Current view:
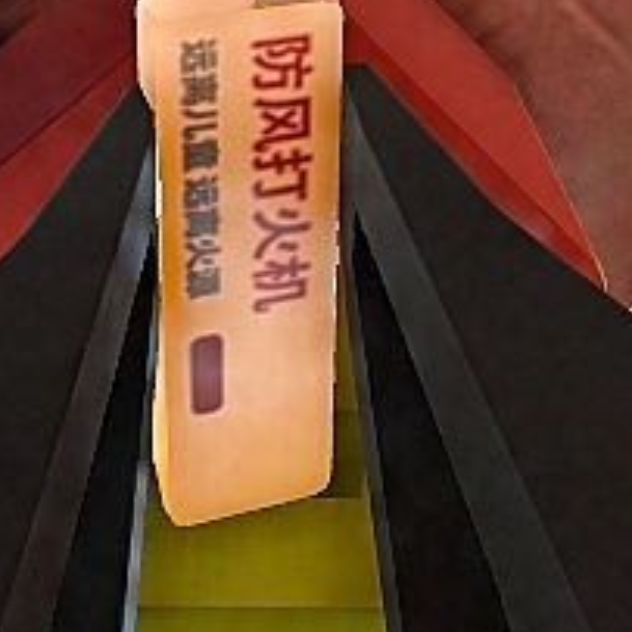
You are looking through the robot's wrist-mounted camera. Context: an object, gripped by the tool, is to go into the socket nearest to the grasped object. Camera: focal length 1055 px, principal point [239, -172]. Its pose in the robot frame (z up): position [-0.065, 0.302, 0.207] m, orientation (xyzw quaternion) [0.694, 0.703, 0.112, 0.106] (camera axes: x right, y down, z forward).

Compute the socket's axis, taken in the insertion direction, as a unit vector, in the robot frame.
[1.00, 0.00, 0.00]
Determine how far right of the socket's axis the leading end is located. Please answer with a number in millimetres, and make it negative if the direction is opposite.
-5.1
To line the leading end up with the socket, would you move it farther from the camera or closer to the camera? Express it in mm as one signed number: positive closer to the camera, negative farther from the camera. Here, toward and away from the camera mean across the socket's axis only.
-5.2
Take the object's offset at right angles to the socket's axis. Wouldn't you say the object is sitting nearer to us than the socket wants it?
Yes
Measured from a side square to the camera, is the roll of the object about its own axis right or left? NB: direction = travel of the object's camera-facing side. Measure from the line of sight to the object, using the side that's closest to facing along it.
Right
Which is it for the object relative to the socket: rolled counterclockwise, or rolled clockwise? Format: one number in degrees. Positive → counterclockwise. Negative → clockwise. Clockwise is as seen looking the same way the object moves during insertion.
+14.5
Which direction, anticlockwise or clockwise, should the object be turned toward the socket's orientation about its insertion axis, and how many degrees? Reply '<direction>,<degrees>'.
clockwise,14.5
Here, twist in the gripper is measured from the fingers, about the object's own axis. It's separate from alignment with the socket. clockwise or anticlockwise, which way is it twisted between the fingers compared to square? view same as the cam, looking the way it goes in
anticlockwise
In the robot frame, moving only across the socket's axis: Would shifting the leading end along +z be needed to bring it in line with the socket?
No
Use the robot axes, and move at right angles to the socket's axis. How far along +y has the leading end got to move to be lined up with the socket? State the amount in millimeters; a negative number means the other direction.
+5.3
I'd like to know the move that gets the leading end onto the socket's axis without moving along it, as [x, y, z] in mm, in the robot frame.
[0.0, 5.3, -4.9]
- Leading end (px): [242, 480]
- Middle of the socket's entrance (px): [285, 451]
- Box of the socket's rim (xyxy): [191, 408, 384, 498]
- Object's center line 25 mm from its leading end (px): [240, 305]
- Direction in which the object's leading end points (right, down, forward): [0.01, 0.95, 0.30]
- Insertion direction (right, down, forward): [-0.01, 0.95, 0.30]
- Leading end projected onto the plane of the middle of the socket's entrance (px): [241, 487]
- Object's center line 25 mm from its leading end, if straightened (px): [245, 306]
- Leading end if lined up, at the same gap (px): [285, 444]
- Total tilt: 1.2°
